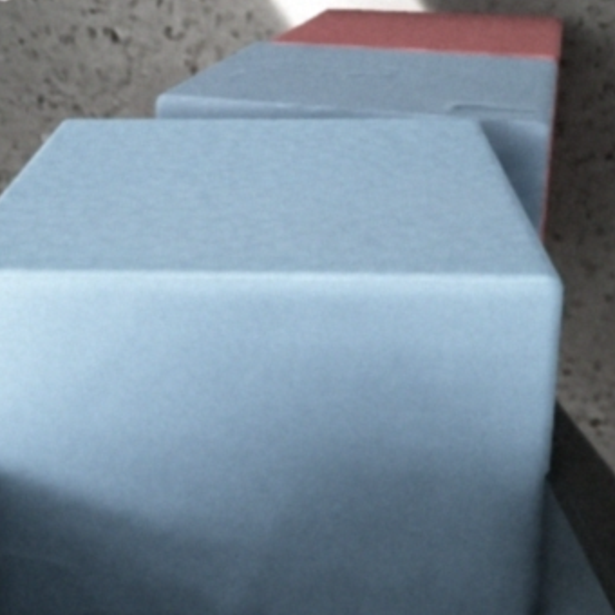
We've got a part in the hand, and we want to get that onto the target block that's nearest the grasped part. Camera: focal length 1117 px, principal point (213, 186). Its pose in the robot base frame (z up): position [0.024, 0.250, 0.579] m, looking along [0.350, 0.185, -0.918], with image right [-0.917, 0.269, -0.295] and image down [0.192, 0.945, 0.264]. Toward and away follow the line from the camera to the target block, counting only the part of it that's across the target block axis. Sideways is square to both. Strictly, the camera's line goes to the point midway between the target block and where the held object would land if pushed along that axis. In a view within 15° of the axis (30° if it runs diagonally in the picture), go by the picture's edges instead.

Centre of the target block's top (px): (334, 292)
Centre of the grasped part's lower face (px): (268, 311)
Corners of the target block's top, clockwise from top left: (153, 92), (553, 123), (516, 492), (153, 431)
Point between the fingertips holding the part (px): (250, 344)
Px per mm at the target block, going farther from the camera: 6.2
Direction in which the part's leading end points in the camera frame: [0.09, -0.31, 0.95]
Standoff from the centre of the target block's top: 11 mm
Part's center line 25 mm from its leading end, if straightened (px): (217, 388)
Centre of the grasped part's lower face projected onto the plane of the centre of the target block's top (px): (286, 285)
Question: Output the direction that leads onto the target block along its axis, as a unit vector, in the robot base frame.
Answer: [0.00, 0.00, -1.00]
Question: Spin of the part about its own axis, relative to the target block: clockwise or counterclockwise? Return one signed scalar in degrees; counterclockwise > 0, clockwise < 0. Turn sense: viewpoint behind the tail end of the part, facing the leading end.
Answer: 1.8
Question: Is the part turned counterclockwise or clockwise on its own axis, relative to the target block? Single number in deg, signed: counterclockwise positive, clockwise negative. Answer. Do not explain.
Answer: 1.8
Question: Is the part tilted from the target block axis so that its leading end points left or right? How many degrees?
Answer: 11.7° left
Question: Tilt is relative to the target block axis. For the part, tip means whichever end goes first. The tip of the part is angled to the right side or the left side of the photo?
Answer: It is angled to the left side.
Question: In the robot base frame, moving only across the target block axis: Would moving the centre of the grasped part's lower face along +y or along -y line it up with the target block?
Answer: +y
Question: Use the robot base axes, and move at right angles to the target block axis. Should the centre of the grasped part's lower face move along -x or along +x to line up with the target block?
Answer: -x
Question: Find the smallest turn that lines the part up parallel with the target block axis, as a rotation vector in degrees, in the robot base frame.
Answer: [6, 11, 0]
